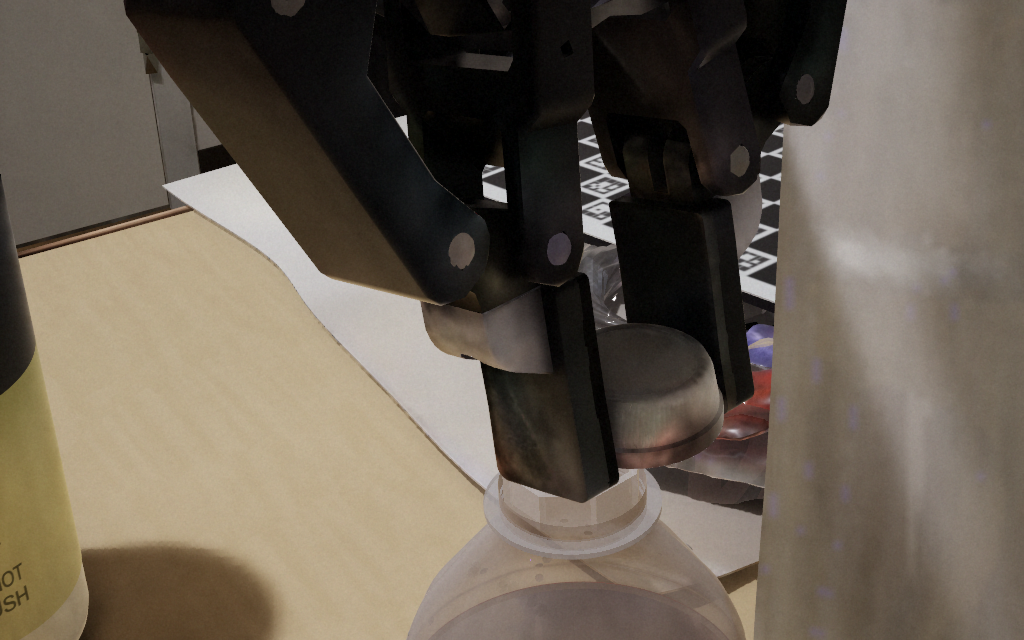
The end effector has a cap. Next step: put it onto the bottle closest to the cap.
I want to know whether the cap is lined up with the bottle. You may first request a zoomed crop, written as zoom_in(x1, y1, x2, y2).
zoom_in(390, 160, 870, 640)
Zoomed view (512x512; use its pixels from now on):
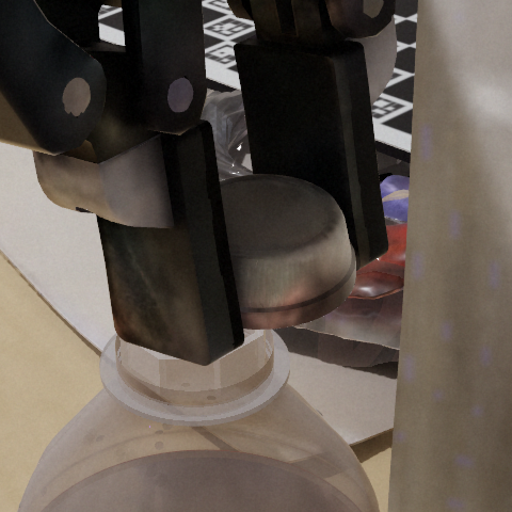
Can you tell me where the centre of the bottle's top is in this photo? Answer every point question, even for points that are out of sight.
(193, 316)
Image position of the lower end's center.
(261, 275)
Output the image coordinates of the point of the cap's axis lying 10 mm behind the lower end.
(260, 221)
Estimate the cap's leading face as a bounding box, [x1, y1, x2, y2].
[168, 225, 356, 329]
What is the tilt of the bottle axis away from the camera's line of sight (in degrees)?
55
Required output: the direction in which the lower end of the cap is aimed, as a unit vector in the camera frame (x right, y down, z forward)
[0.06, 0.87, 0.50]
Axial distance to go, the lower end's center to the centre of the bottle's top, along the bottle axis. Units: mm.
8.7 mm
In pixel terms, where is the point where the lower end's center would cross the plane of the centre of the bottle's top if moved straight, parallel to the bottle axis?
(262, 321)
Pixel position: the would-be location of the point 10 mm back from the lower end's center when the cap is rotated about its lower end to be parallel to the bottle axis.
(261, 221)
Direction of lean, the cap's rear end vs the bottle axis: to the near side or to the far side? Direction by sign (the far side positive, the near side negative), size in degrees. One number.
1
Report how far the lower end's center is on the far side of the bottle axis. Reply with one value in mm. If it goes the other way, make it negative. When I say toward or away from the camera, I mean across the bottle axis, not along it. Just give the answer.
-1.7
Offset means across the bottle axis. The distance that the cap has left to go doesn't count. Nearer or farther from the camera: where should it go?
farther
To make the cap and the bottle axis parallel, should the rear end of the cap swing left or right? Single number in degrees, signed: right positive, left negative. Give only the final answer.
1
